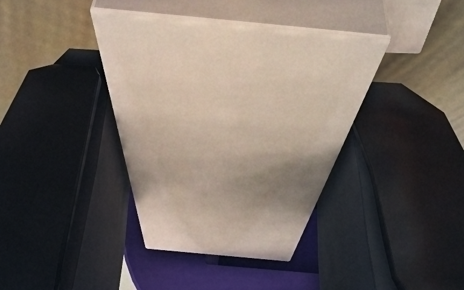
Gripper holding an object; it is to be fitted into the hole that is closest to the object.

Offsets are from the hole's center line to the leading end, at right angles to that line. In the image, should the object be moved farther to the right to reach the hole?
Yes
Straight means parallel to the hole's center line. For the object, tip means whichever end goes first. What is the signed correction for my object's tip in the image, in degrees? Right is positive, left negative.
5°
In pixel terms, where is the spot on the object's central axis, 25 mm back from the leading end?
[230, 124]
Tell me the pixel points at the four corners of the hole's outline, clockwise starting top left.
[220, 140], [349, 149], [355, 276], [204, 264]
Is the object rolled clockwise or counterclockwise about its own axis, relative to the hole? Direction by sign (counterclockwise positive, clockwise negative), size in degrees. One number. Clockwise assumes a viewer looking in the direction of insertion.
1
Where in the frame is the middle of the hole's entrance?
[282, 203]
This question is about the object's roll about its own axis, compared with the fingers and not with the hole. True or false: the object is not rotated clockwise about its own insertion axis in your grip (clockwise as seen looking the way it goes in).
False
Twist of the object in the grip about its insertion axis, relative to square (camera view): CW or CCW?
CW
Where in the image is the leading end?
[223, 191]
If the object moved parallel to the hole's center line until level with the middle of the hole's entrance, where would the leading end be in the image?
[224, 200]
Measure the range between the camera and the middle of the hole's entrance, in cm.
11.0 cm
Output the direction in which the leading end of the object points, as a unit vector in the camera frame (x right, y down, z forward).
[-0.06, 0.54, 0.84]
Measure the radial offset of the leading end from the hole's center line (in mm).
12.9
